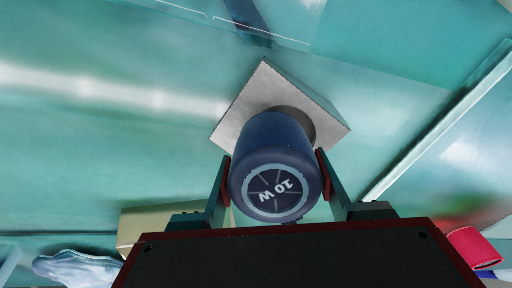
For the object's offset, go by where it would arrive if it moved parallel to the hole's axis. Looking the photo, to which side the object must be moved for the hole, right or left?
Right

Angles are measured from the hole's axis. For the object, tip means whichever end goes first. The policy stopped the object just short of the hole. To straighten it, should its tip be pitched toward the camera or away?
Its tip should be pitched toward the camera.

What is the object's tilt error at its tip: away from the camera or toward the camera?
The tip is off by 2.5° away from the camera.

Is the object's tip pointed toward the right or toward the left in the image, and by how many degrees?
Toward the left, 7.7°

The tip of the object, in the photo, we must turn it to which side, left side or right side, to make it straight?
right

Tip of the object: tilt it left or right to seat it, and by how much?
Right by 7.7°

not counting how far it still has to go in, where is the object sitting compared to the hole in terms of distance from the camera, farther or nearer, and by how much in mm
farther, 2.5 mm
